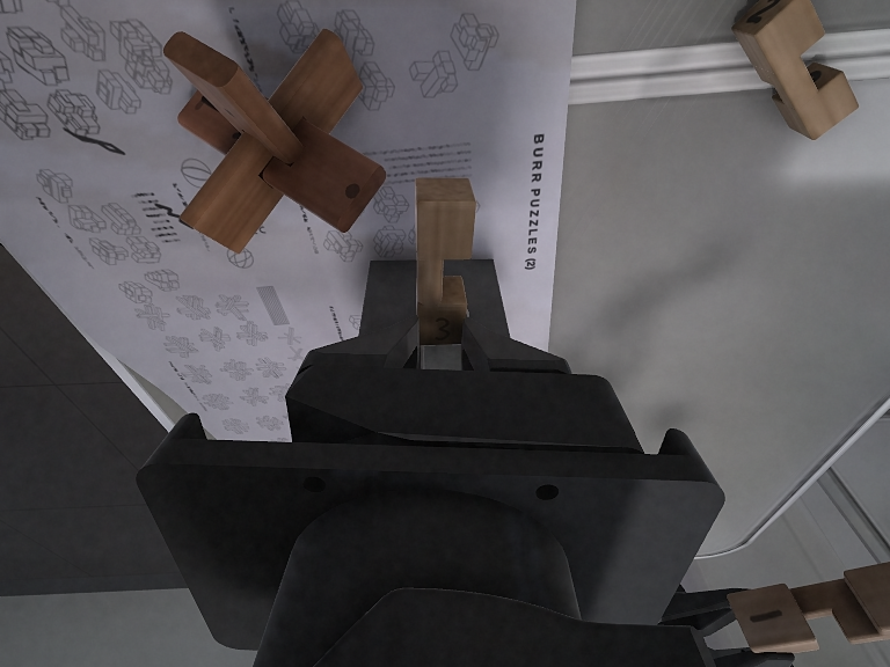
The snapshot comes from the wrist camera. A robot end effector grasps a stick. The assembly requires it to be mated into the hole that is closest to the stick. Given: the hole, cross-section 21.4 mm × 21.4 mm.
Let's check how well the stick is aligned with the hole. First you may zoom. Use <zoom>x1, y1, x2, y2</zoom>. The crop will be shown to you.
<zoom>310, 190, 550, 430</zoom>
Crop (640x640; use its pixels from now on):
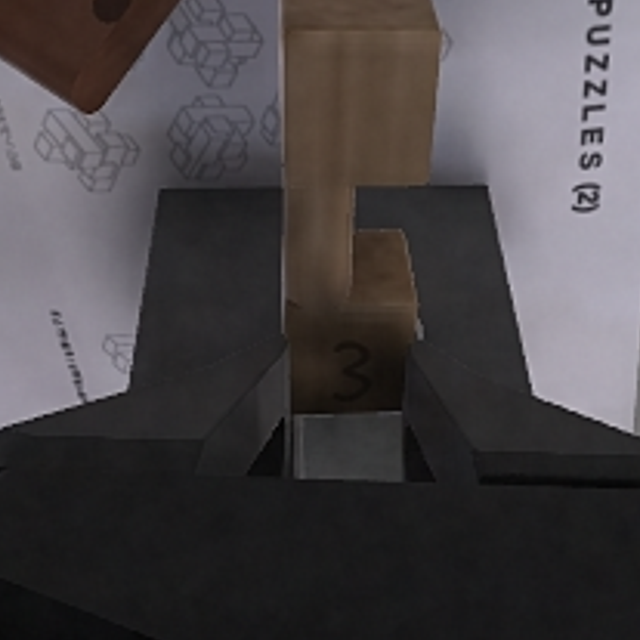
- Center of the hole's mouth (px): [366, 461]
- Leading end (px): [343, 375]
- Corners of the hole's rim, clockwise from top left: [300, 416], [427, 413], [438, 509], [301, 512]
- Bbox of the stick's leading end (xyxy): [282, 335, 409, 418]
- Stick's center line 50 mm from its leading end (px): [354, 86]
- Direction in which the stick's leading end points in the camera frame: [-0.04, 0.74, 0.67]
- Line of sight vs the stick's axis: 48 deg
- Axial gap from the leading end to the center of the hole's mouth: 14.7 mm
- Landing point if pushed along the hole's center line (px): [343, 441]
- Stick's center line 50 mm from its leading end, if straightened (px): [344, 87]
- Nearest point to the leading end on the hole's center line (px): [368, 395]
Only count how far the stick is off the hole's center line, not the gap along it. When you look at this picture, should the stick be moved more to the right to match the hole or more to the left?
right
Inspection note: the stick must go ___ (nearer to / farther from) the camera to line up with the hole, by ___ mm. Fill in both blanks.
Nearer to, 4.5 mm
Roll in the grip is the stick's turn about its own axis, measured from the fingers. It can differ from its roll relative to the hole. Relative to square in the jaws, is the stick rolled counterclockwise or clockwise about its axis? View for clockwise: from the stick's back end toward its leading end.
Counterclockwise
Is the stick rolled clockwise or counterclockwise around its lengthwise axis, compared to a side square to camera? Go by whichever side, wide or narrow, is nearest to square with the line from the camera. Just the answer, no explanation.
Counterclockwise
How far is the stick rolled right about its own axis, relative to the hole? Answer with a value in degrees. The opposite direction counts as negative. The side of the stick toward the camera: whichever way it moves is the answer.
2
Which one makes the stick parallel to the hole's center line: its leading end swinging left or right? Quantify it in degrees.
Right, 1 deg
